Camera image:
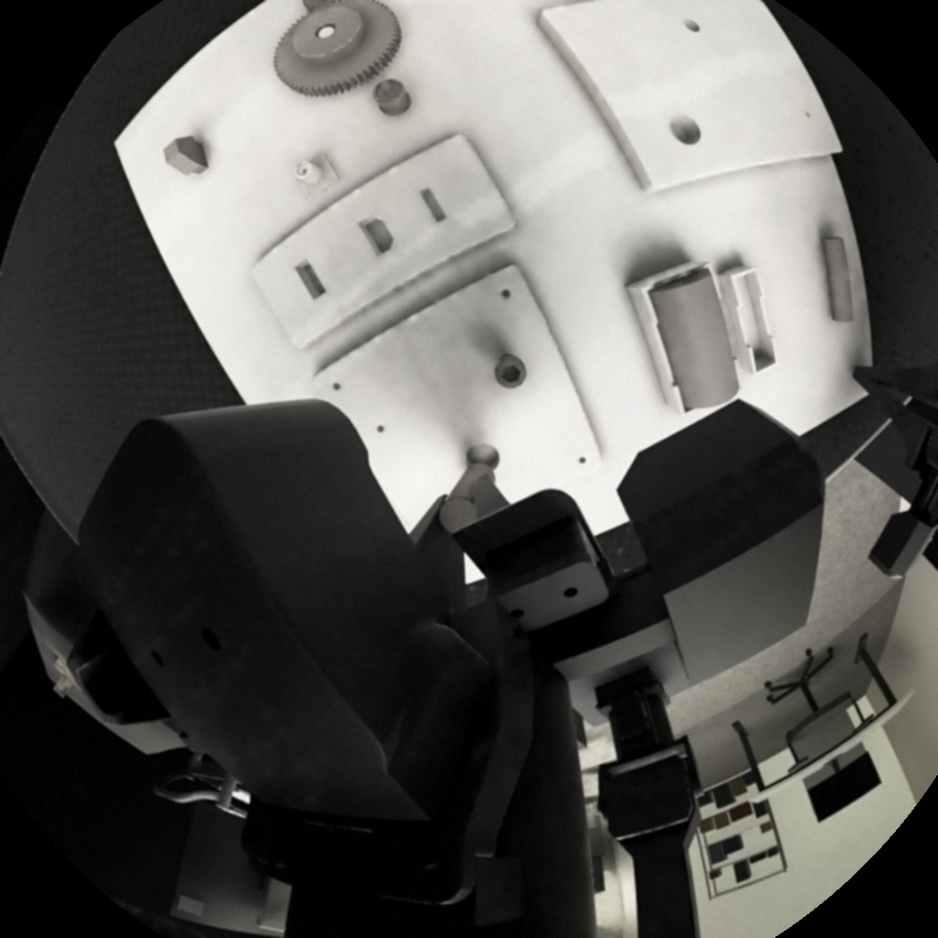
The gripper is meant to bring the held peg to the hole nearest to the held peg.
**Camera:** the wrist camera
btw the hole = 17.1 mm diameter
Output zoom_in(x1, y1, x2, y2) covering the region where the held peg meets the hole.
zoom_in(390, 410, 570, 590)
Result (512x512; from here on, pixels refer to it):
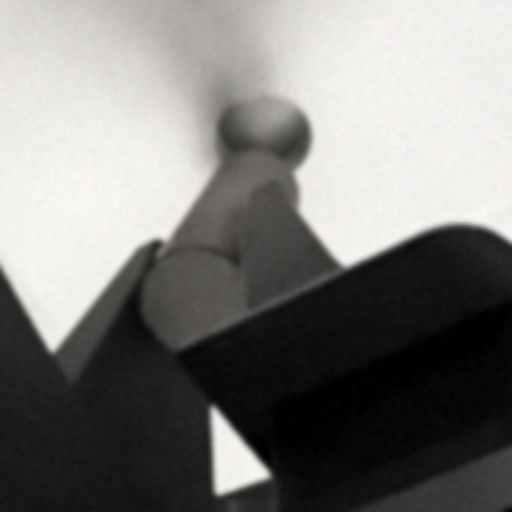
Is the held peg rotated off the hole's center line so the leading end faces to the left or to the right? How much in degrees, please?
8.5 deg right
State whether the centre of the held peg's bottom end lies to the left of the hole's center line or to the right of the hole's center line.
left
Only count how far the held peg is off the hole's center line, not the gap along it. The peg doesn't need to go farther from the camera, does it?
No, it doesn't.
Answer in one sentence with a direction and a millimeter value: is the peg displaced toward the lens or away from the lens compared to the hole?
It is displaced 7.6 mm away from the lens.
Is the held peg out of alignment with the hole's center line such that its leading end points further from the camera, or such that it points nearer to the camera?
further
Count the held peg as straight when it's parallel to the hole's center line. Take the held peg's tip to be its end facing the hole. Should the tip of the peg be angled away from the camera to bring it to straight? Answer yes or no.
no
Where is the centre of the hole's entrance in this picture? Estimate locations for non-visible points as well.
[263, 138]
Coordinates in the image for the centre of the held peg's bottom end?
[255, 194]
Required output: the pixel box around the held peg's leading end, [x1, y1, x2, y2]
[209, 149, 301, 238]
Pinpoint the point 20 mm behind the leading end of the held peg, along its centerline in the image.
[235, 231]
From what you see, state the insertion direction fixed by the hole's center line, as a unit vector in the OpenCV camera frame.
[0.03, -0.47, 0.88]
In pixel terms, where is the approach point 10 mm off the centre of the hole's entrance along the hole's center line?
[263, 165]
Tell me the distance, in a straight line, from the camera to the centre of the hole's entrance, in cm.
19.3 cm
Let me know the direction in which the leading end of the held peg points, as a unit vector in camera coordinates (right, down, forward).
[0.18, -0.27, 0.95]
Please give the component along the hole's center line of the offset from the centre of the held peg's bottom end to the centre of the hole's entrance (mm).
6.7
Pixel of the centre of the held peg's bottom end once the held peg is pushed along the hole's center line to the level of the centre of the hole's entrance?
[255, 176]
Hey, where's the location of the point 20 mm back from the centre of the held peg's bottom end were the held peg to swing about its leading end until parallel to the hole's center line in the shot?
[254, 257]
